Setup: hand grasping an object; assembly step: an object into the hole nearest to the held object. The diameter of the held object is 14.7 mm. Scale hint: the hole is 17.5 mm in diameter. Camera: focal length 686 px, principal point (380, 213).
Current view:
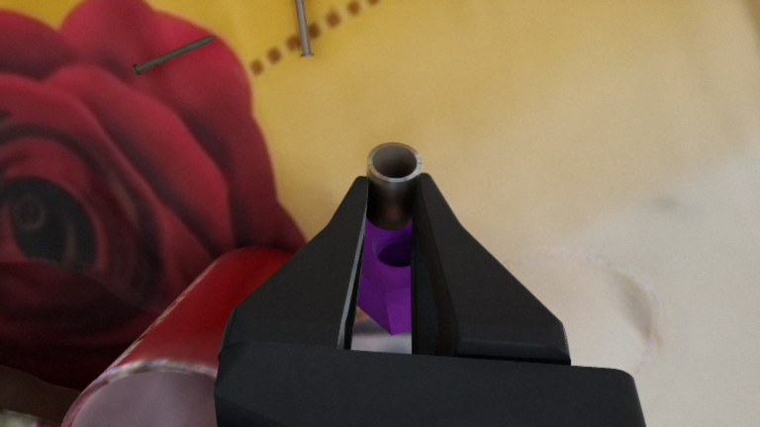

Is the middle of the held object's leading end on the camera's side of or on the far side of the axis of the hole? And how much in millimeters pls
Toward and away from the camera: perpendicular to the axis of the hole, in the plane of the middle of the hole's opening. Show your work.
Leading end at (390, 210), hole at (401, 243)
Gap along the axis ≈ 16.5 mm
Pushed straight in, it lands at (395, 244)
Its miss has a component of 0.0 px towards the camera
Scale that way ≈ 2.63 px/mm
Offset = 0.0 / 2.63 = 0.0 mm
Answer: 0.0 mm
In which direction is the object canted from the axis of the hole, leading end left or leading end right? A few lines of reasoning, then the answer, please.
Leading end at (390, 210)
10 mm back along its center line: (392, 186)
If it were straight, that would be at (386, 187)
The difference has a component of 5.5 px right
At about 3.63 px/mm, that's 5.5 / 3.63 = 1.5 mm
Its rear end leans asin(1.5 / 10) = 9° that way, so its leading end points left
Answer: Left
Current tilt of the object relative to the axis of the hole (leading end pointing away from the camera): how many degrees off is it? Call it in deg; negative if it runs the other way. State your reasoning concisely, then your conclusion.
If it were straight, the object would be seen about 39° from end-on
It's seen about 40° from end-on
Its rear end leans 40 - 39 = 1° away from the camera, so its leading end points towards the camera
Answer: -1
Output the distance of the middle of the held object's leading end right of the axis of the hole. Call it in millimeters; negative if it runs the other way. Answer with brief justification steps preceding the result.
Leading end at (390, 210), hole at (401, 243)
Gap along the axis ≈ 16.5 mm
Pushed straight in, it lands at (395, 244)
Its miss has a component of 5.9 px left
Scale that way ≈ 3.27 px/mm
Offset = 5.9 / 3.27 = 1.8 mm
Answer: -1.8
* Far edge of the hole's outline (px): (397, 220)
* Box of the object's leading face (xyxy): [364, 191, 415, 230]
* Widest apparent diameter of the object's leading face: 51 px
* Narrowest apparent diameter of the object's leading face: 39 px
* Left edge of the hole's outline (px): (372, 247)
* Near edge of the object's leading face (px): (392, 230)
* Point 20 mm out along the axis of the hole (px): (395, 201)
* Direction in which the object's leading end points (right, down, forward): [-0.05, 0.64, 0.77]
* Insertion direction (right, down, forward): [0.10, 0.62, 0.78]
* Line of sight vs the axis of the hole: 36°
